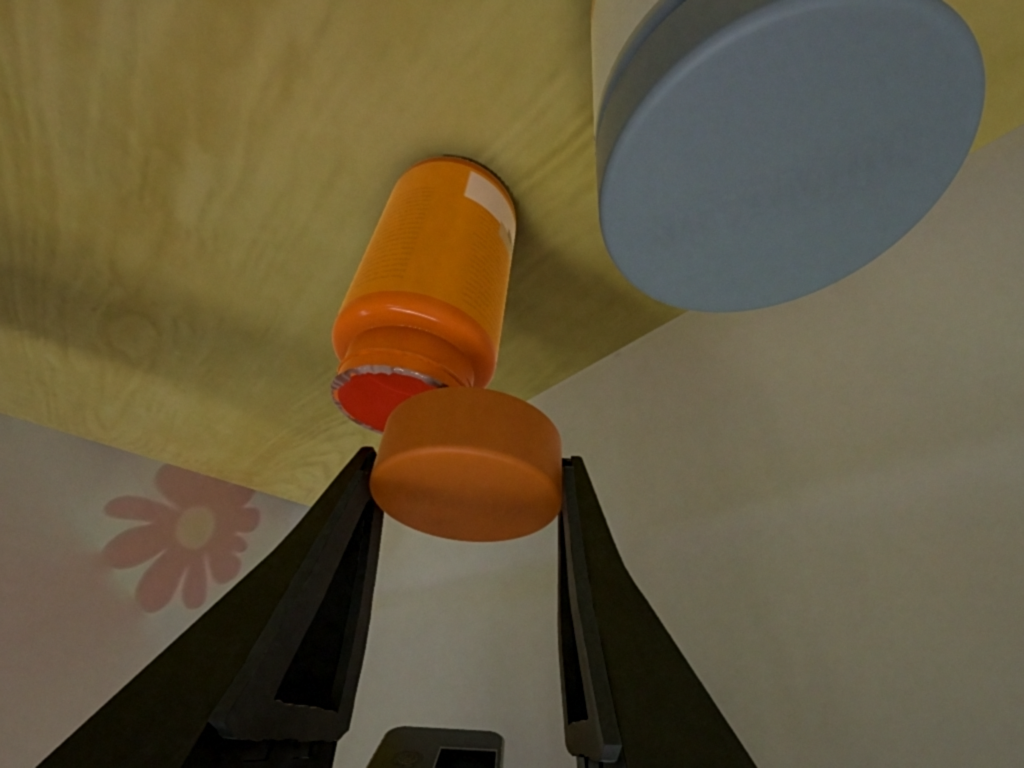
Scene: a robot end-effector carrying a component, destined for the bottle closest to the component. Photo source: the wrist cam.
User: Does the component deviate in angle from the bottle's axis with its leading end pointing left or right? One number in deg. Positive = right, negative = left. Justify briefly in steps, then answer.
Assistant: Leading end at x=473, y=444
10 mm back along its center line: x=469, y=475
If it were straight, that would be at x=468, y=477
The difference has a component of 0.1 px right
At about 3.66 px/mm, that's 0.1 / 3.66 = 0.0 mm
Its rear end leans asin(0.0 / 10) = 0° that way
Final answer: 0
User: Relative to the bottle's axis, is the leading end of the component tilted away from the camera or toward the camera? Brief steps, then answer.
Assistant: If it were straight, the component would be seen about 63° from end-on
It's seen about 56° from end-on
Its rear end leans 63 - 56 = 7° toward the camera, so its leading end points away from the camera
Final answer: away
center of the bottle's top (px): x=400, y=409
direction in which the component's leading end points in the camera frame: [0.06, -0.73, 0.68]
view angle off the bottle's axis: 61°
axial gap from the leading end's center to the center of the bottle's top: 7.6 mm
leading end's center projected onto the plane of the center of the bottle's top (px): x=477, y=421
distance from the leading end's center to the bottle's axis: 22.8 mm
